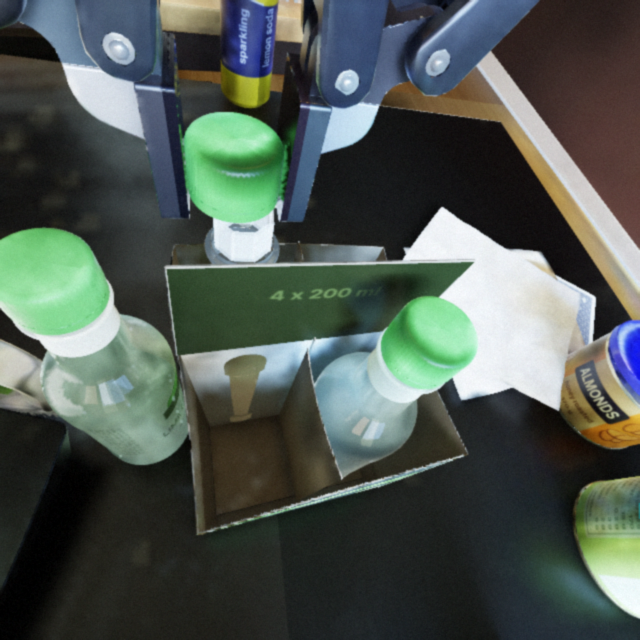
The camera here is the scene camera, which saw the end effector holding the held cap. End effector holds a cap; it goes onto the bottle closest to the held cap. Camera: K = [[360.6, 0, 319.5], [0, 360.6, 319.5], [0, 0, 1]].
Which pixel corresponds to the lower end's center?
(234, 191)
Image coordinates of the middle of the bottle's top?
(244, 212)
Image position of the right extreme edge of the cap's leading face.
(277, 196)
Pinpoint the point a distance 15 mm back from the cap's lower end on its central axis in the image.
(235, 146)
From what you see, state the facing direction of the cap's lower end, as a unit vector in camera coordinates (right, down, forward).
[-0.22, 0.49, 0.84]
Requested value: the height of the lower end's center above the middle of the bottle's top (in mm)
11 mm
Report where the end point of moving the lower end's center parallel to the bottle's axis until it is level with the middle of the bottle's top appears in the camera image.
(233, 217)
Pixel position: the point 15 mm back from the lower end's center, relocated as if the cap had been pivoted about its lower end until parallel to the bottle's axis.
(235, 145)
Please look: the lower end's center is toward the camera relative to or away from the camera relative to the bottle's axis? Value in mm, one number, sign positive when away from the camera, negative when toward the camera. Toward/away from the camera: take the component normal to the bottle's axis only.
-3
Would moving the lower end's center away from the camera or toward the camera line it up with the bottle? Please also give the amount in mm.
Away, 3 mm
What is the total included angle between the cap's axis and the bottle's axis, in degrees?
1°
